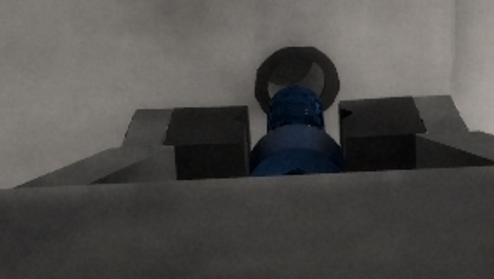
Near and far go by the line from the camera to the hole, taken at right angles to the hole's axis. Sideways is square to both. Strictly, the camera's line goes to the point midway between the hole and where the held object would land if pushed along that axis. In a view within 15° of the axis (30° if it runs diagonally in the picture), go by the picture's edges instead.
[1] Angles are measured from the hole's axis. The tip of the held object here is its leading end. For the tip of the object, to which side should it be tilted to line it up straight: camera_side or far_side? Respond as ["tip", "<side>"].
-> ["tip", "camera_side"]

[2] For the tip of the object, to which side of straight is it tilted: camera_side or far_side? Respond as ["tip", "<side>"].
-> ["tip", "far_side"]

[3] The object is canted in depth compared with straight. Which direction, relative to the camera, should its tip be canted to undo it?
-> Toward the camera

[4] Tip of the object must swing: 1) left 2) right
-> 1

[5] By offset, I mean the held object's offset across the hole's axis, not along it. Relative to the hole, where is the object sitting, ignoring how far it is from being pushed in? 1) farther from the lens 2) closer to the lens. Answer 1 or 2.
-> 1

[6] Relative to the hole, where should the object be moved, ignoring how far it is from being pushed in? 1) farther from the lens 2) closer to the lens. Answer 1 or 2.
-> 2

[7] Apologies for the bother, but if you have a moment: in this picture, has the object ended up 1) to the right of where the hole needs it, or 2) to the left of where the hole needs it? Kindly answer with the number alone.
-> 2
